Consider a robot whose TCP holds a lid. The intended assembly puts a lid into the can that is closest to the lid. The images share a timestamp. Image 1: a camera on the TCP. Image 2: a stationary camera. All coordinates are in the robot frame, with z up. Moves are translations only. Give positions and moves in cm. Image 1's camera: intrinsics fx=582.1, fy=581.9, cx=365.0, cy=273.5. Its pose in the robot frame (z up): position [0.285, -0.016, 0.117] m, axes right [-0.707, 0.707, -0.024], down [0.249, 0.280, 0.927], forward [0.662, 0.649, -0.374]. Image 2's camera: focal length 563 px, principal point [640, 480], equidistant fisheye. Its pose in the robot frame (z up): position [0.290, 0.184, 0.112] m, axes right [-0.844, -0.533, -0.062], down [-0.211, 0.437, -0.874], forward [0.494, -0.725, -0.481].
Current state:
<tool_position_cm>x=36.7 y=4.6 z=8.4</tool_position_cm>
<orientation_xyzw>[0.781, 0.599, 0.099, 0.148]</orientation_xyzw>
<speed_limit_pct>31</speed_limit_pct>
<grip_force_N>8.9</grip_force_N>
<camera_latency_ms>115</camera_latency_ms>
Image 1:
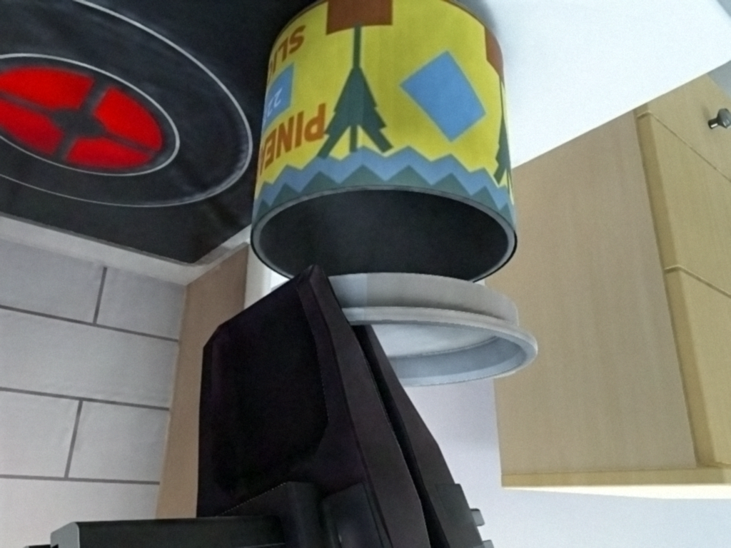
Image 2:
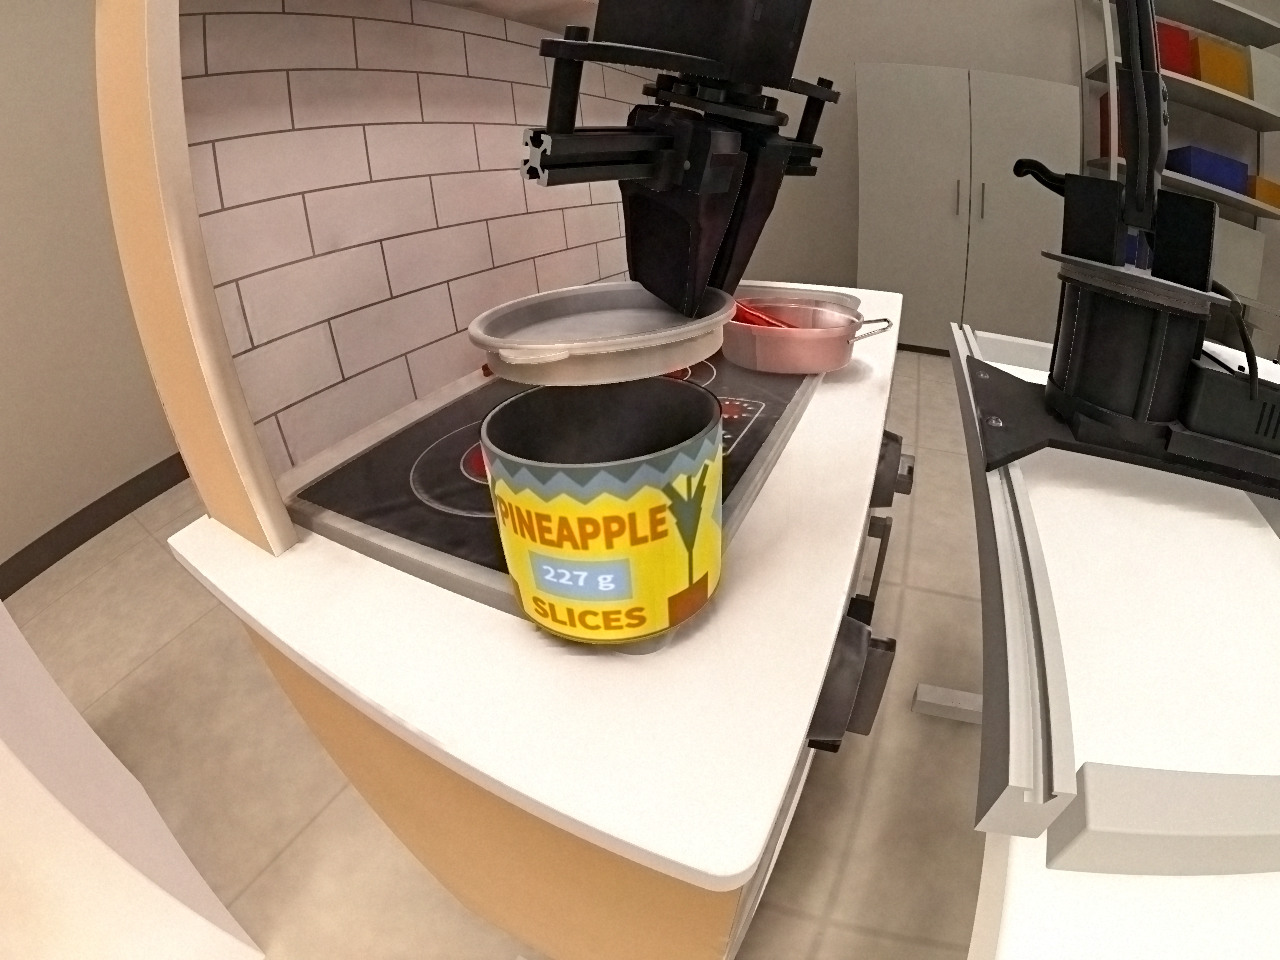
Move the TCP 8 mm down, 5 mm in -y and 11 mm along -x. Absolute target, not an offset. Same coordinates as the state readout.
x=35.6 y=4.1 z=7.6

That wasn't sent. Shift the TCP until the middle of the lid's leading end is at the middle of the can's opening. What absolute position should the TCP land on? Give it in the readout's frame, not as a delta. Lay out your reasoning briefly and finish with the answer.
Now at x=36.7 y=4.6 z=8.4
Move by x=0.2 y=0.2 z=-1.8
x: 36.7 + 0.2 = 36.9
y: 4.6 + 0.2 = 4.8
z: 8.4 - 1.8 = 6.6
So: x=36.9 y=4.8 z=6.6
